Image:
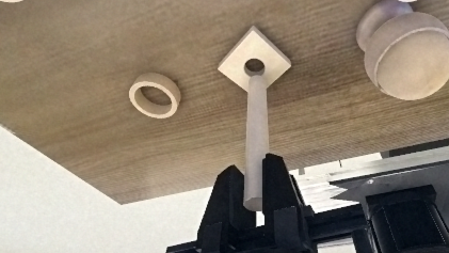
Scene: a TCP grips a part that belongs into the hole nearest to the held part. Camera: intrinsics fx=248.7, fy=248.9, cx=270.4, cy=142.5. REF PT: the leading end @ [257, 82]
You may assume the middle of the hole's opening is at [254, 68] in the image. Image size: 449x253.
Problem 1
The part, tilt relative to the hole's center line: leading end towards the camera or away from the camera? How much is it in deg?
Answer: away, 0.3 deg
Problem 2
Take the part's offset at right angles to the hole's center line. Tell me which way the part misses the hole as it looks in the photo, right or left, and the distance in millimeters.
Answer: Right, 2.9 millimeters
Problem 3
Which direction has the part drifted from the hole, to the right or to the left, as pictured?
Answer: It has drifted to the right.
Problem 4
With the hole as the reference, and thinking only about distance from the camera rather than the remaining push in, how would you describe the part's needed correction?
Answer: Closer to the camera
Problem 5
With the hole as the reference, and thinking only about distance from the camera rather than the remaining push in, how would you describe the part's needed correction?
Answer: Closer to the camera
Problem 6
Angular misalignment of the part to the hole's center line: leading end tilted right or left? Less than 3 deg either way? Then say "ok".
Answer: ok
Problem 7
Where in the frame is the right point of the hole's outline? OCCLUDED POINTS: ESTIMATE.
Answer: [264, 69]
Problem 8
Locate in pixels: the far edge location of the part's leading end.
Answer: [256, 89]
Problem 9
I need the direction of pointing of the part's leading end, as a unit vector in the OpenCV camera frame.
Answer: [-0.03, -0.72, 0.69]
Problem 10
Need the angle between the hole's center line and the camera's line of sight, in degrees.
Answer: 30.0 deg
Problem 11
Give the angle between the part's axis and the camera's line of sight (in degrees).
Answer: 32.8 deg
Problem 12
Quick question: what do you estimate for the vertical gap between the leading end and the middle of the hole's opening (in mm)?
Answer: 4.4 mm
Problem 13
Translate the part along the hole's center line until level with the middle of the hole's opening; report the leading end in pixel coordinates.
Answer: [257, 79]
